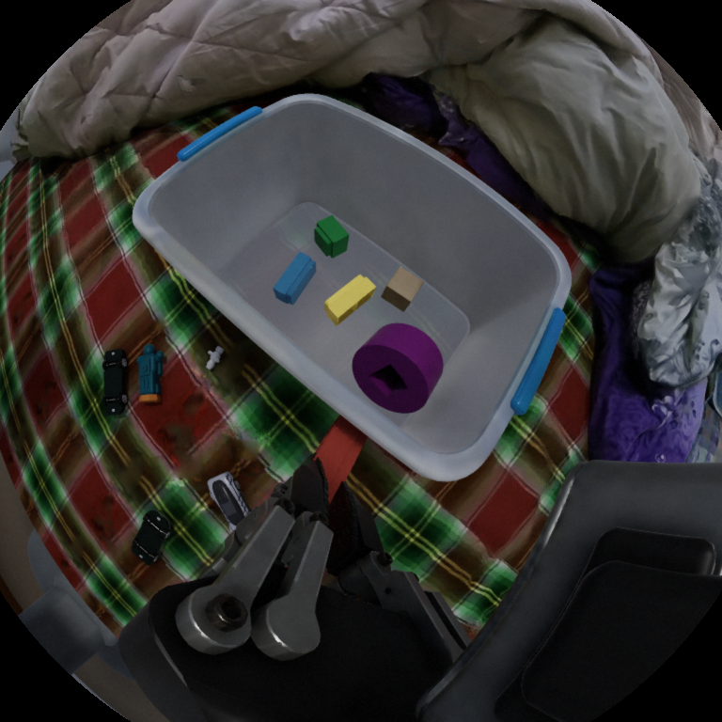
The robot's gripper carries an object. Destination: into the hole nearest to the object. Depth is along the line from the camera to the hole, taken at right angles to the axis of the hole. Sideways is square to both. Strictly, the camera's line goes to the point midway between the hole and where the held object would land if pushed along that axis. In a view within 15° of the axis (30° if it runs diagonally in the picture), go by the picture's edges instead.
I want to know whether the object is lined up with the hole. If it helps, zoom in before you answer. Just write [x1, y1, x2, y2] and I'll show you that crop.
[260, 290, 480, 510]
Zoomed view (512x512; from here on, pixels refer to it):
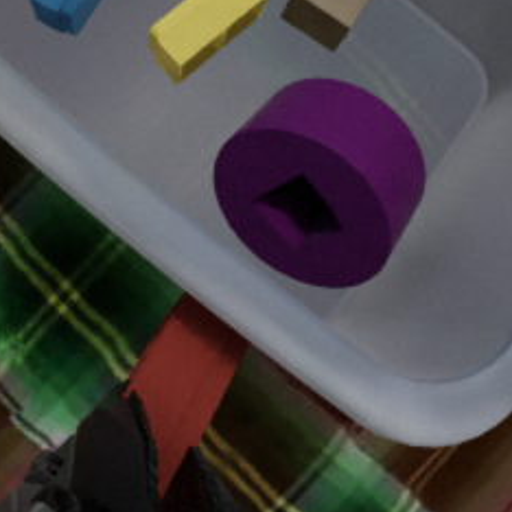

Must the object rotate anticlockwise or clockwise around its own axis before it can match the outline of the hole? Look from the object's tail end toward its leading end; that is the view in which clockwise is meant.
clockwise

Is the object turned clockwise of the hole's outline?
No.

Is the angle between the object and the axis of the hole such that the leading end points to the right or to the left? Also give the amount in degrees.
left, 8°

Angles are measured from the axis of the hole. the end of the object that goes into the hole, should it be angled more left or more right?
right

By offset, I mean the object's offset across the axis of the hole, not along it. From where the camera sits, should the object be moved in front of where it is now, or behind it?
behind
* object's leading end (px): [209, 321]
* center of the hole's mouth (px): [297, 214]
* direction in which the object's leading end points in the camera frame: [0.40, -0.63, 0.66]
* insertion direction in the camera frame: [0.52, -0.55, 0.65]
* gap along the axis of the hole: 51.3 mm
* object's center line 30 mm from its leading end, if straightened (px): [136, 412]
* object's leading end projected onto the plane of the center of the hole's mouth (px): [306, 198]
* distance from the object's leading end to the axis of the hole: 7.8 mm
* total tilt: 8°
